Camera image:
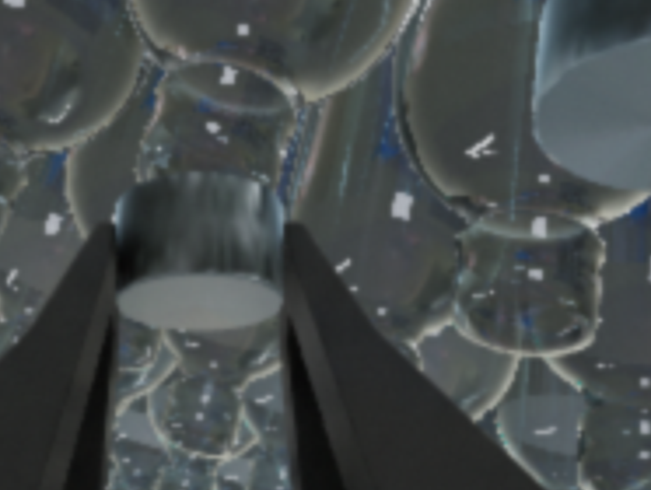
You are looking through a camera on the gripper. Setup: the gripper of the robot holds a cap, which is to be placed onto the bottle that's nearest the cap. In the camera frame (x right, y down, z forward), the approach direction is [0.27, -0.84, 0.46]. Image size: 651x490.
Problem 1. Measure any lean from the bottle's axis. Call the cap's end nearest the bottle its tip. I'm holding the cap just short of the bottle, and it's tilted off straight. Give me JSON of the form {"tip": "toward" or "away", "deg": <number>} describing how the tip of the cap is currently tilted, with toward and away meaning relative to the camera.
{"tip": "toward", "deg": 4.0}

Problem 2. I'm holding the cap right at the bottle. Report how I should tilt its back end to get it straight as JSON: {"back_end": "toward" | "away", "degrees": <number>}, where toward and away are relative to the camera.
{"back_end": "toward", "degrees": 4.0}

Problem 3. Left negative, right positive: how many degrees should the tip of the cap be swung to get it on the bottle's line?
15.3°

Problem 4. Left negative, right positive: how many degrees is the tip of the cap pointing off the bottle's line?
-15.3°
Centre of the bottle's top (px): (202, 188)
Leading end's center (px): (198, 210)
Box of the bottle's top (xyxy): [133, 144, 271, 227]
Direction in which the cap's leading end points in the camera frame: [0.02, -0.92, 0.40]
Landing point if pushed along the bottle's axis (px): (205, 188)
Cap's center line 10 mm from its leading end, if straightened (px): (183, 261)
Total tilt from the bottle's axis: 15.8°
